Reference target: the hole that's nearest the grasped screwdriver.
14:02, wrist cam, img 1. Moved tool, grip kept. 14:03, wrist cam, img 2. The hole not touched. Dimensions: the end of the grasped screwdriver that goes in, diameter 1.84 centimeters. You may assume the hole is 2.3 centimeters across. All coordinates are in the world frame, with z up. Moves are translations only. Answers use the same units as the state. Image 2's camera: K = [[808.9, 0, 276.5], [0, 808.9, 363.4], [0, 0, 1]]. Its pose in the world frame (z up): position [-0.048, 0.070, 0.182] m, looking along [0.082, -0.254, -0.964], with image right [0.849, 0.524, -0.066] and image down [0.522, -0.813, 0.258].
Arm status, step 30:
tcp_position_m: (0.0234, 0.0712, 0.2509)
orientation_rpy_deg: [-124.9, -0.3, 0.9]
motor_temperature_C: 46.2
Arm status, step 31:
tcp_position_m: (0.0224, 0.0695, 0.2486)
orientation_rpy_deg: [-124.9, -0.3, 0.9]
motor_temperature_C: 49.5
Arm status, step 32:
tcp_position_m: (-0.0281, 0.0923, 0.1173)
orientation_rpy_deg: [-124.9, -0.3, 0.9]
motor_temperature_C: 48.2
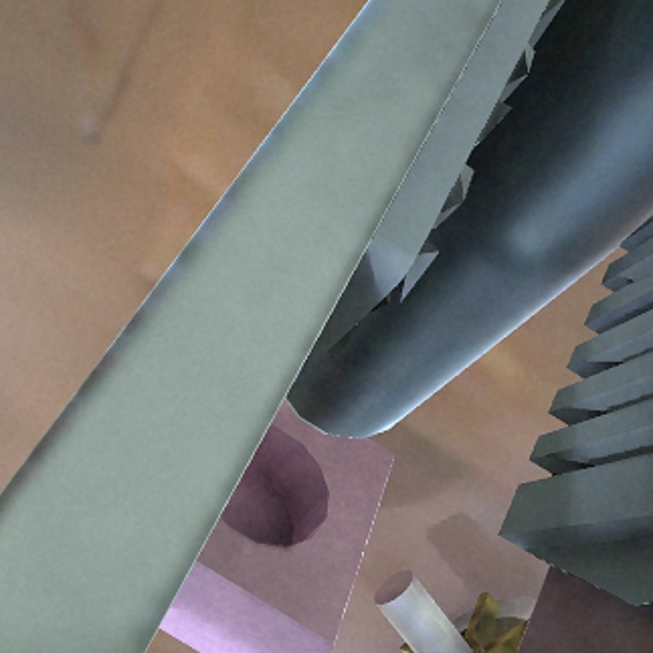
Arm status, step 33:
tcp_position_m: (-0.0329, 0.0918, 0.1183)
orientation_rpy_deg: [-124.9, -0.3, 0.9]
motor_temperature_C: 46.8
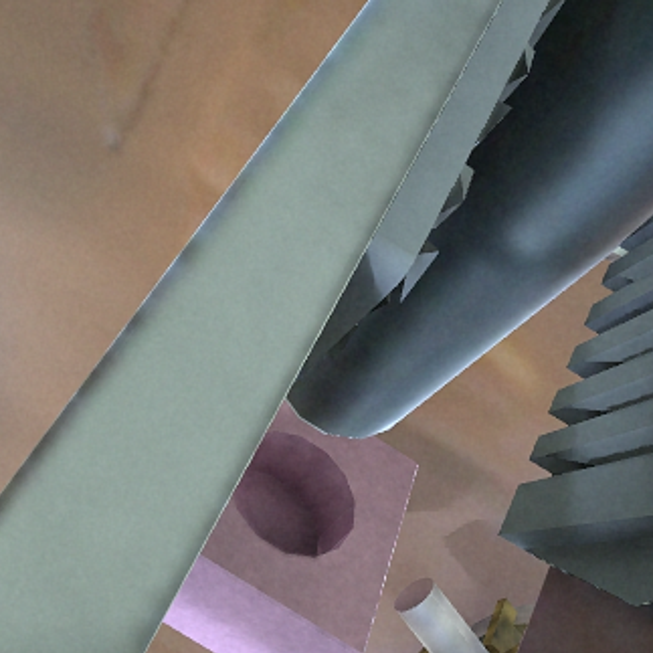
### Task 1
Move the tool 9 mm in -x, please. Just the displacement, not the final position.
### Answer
(-0.0090, 0.0000, 0.0000)
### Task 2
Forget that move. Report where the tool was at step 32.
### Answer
(-0.0281, 0.0923, 0.1173)
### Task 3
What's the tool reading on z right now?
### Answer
0.1183 m
